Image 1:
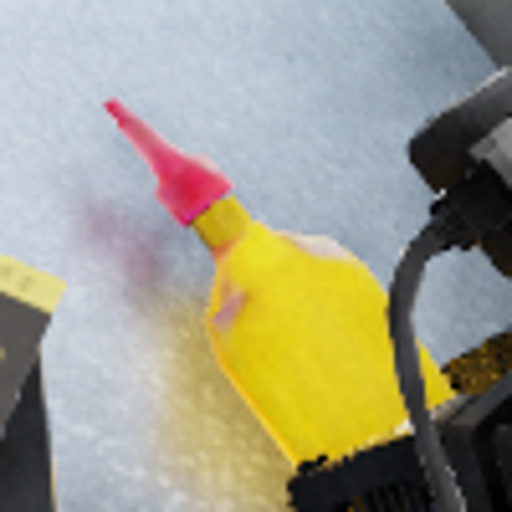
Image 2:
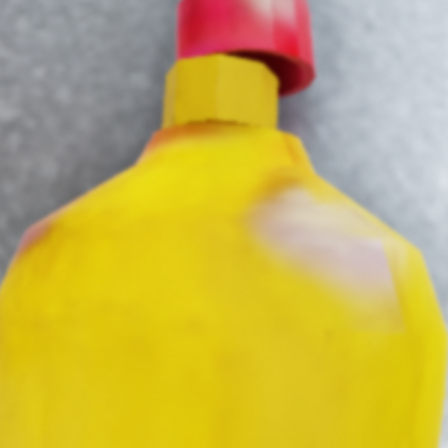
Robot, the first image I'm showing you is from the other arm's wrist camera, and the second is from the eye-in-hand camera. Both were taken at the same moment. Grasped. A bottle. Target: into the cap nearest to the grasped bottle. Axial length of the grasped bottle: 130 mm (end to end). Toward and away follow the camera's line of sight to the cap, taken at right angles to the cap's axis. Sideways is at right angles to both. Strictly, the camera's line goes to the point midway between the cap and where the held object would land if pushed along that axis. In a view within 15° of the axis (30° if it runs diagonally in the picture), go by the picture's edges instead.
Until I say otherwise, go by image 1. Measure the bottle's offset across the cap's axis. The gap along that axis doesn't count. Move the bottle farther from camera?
Yes
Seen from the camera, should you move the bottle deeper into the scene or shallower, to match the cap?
Deeper
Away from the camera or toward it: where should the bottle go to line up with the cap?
Away from it
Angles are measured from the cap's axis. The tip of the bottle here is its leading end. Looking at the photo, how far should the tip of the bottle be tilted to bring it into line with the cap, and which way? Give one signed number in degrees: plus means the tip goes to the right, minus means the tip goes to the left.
-3.2°
